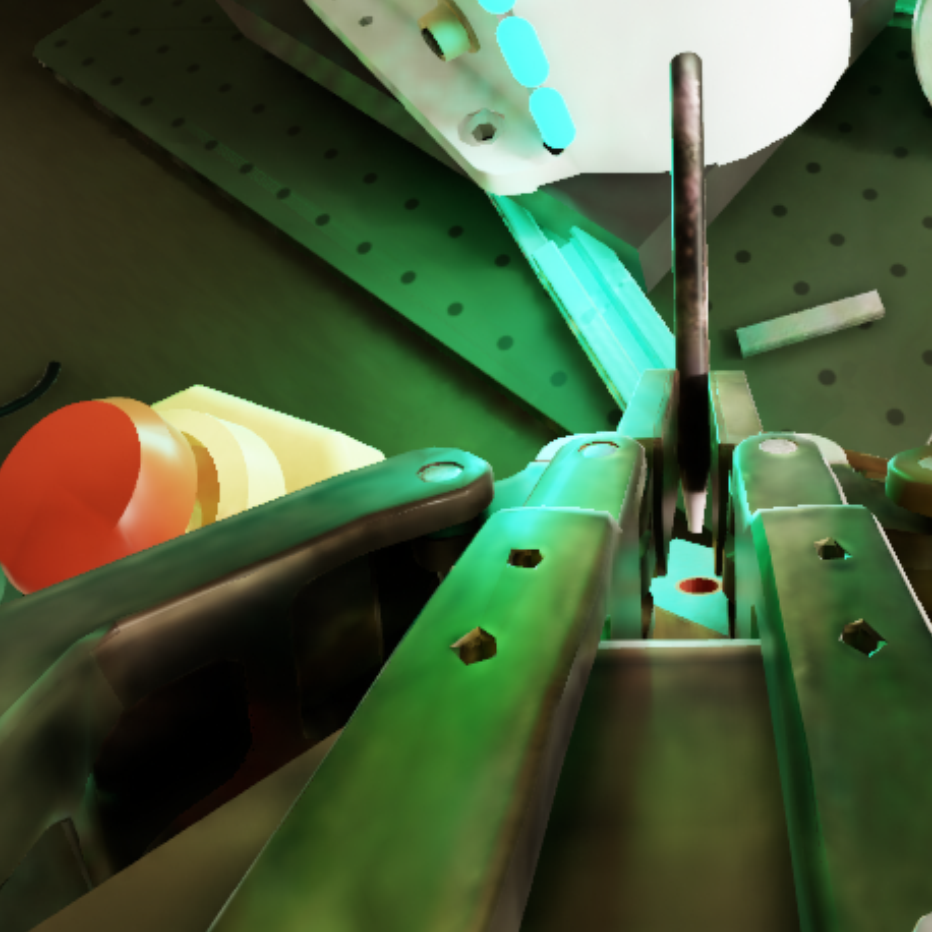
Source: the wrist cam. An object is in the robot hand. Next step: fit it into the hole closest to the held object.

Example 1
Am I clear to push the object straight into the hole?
No. Tilt the object's rear end 3° to the left, pivoting on its leading end. Then guide it straight in.
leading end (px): (695, 532)
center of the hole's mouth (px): (698, 585)
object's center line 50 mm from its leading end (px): (690, 281)
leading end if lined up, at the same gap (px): (694, 531)
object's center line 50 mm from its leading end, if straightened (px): (675, 282)
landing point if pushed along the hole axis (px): (699, 586)
